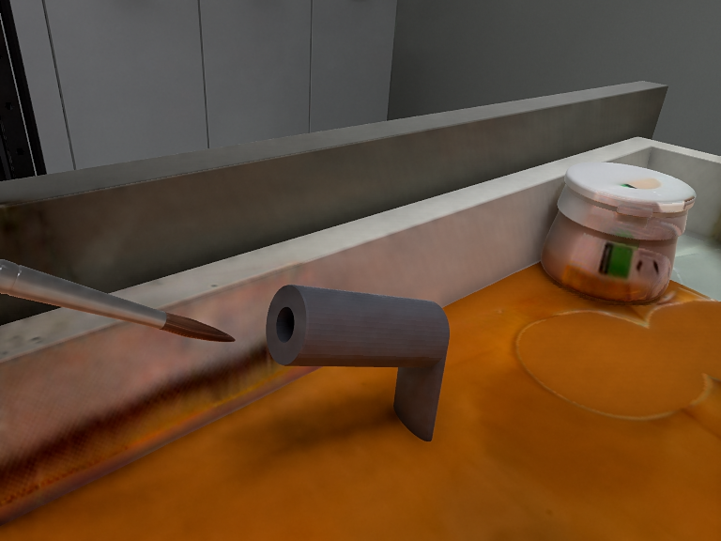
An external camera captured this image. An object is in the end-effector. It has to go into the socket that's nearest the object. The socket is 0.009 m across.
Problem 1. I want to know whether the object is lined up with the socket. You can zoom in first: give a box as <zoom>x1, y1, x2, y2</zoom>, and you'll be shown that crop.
<zoom>40, 190, 340, 490</zoom>
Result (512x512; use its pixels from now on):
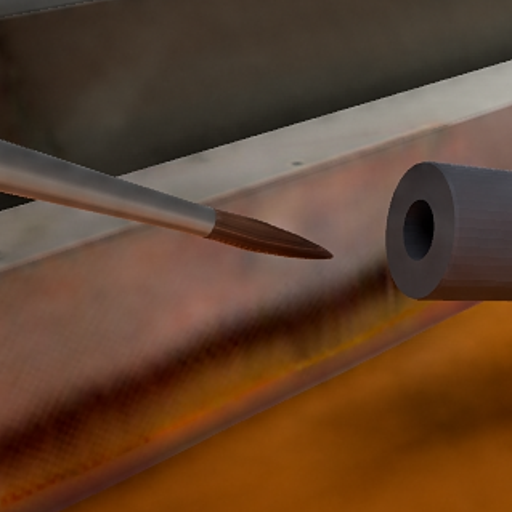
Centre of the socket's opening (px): [418, 229]
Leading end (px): [332, 256]
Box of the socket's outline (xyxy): [403, 199, 434, 260]
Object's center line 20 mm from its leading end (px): [197, 219]
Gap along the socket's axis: 13.2 mm
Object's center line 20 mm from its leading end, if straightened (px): [183, 250]
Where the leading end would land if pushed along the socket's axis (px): [416, 260]

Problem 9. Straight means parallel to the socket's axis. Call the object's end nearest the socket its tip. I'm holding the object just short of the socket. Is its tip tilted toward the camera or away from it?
Away from the camera.

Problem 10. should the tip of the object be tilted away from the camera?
no

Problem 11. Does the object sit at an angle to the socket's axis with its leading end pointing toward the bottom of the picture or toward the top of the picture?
Down
